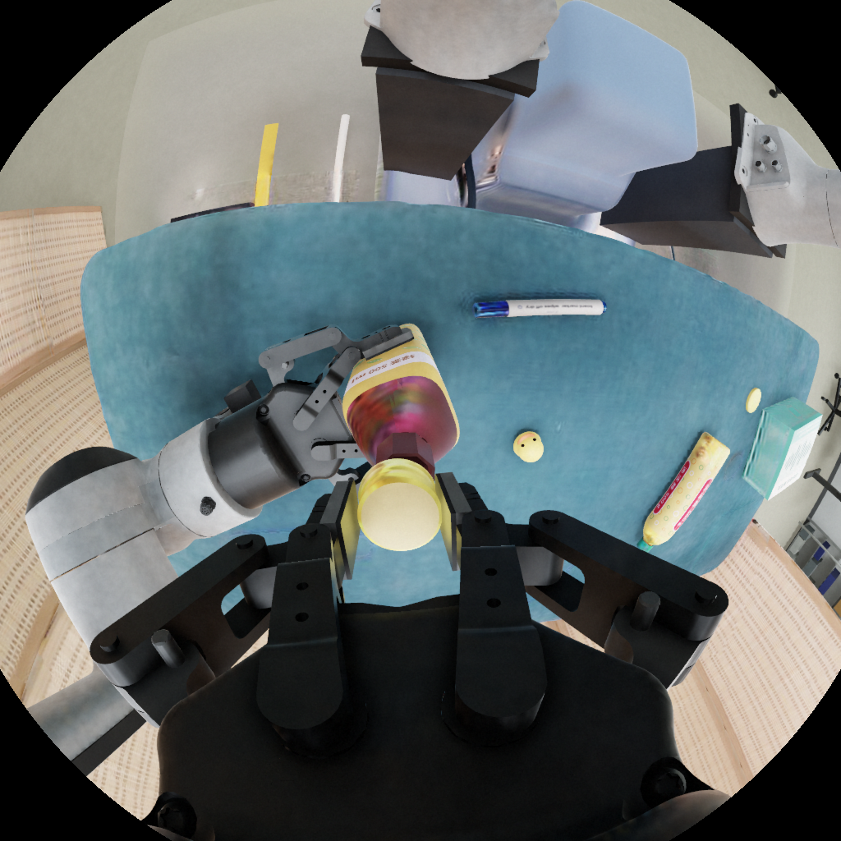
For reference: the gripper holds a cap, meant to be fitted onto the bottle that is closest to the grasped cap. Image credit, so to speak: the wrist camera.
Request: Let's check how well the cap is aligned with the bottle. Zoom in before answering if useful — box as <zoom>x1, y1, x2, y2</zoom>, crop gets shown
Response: <zoom>310, 400, 480, 570</zoom>
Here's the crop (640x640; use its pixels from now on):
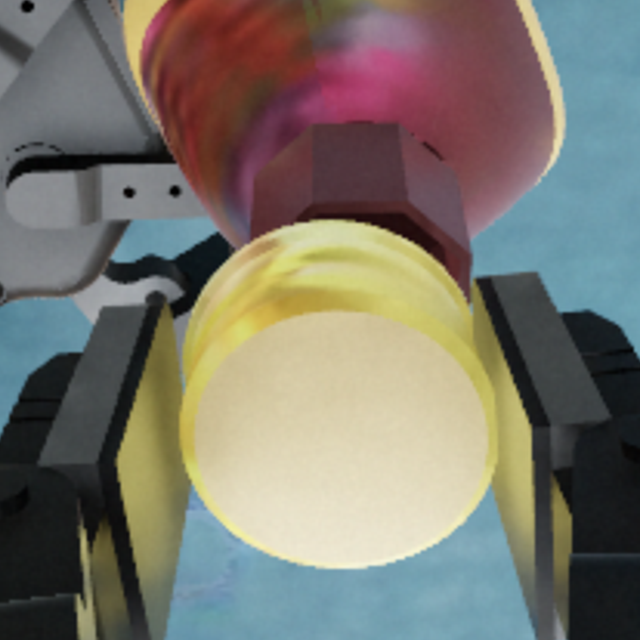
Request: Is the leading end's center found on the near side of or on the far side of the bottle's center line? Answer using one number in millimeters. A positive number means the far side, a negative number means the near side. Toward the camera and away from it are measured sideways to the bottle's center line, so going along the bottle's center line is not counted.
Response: +3.0
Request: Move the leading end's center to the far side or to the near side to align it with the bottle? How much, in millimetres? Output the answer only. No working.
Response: Near side, 3.0 mm
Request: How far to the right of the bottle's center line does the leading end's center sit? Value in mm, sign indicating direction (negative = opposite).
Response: -3.7
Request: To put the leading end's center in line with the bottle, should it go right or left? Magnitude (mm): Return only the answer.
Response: Right, 3.7 mm
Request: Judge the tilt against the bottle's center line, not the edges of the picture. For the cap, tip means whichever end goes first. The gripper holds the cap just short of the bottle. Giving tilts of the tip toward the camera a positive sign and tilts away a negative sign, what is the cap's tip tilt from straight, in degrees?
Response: -17°
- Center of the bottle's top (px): x=360, y=295
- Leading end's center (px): x=331, y=357
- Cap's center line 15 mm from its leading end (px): x=334, y=411
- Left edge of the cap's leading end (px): x=185, y=363
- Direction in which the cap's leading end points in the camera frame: [-0.08, -0.16, 0.98]
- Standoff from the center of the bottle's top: 7.5 mm
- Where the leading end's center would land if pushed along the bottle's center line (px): x=329, y=317
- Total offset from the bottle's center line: 4.8 mm
